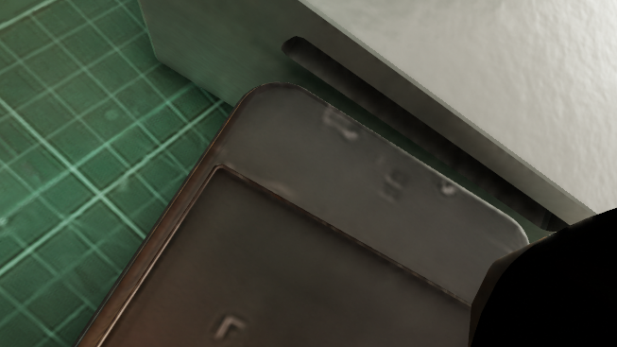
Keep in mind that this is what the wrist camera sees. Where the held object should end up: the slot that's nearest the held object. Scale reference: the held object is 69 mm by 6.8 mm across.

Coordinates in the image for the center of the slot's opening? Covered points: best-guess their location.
(439, 147)
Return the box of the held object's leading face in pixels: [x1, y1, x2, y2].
[283, 77, 520, 221]
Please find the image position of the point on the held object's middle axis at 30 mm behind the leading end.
(344, 290)
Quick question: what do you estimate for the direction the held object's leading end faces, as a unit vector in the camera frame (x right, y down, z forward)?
[0.45, -0.84, 0.30]
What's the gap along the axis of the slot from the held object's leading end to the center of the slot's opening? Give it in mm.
2.5 mm
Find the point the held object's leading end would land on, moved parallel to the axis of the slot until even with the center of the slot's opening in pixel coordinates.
(415, 143)
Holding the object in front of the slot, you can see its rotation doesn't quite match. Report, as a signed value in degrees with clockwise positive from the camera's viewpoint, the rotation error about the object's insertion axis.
-5.1 degrees
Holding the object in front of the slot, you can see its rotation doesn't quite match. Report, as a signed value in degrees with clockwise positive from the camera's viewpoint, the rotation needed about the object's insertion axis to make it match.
+5.1 degrees
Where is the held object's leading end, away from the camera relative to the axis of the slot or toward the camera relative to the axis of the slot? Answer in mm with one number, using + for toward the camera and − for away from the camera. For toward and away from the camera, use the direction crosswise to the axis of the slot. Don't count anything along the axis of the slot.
-3.3
